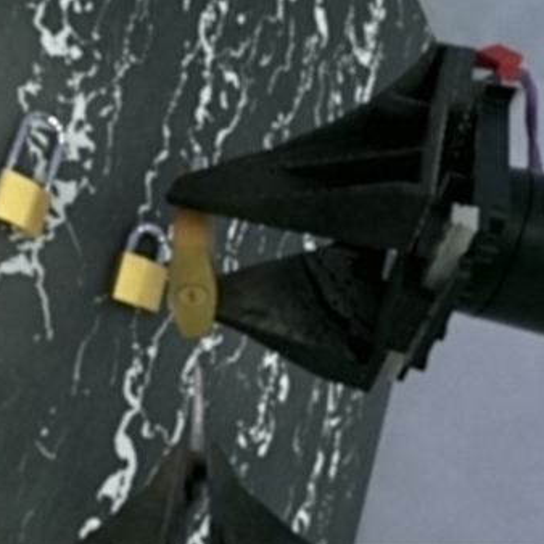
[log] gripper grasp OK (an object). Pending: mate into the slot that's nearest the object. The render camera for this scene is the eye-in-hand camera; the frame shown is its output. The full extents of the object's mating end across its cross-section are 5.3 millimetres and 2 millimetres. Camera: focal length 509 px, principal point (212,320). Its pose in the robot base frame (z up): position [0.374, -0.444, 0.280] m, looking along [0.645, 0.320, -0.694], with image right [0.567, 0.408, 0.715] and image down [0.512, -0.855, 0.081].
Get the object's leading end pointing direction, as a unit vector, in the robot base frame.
[-0.30, 0.91, -0.27]
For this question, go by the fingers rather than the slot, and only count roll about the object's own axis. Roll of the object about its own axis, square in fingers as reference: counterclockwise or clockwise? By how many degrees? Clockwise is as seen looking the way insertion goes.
Unclear from this view: somewhere between 10.0° counterclockwise and 47.0° counterclockwise. A closer look or another angle would help.
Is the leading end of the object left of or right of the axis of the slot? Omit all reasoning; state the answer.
right
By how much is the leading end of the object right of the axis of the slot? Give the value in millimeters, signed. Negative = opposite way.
2.6
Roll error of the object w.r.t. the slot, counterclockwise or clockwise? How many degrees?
Can't tell exactly from this view: somewhere between 12.0° clockwise and 26.0° counterclockwise. I'd look again from closer, or from another side.
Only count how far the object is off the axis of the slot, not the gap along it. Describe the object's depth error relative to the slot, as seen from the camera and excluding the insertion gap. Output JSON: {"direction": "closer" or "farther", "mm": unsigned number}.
{"direction": "closer", "mm": 9.4}
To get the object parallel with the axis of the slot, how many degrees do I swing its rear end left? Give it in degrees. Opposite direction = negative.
0.8
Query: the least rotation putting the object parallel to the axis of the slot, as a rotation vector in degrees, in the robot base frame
[-12, -9, -15]
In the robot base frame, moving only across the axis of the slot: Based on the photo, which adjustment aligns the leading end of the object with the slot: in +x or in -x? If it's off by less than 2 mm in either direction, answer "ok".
+x
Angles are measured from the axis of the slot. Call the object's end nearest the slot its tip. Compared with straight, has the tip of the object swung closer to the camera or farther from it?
closer
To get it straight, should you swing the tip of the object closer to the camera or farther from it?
farther
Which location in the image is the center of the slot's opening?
(192,296)
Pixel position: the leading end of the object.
(198,360)
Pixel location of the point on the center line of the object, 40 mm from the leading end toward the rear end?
(195,507)
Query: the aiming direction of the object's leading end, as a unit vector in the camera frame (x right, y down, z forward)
[0.01, -0.96, 0.28]
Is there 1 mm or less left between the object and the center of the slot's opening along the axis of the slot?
no
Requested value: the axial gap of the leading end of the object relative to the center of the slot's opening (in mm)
32.3 mm
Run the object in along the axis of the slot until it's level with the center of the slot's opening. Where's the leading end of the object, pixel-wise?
(200,278)
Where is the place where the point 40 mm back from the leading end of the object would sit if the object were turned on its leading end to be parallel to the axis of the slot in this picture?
(194,499)
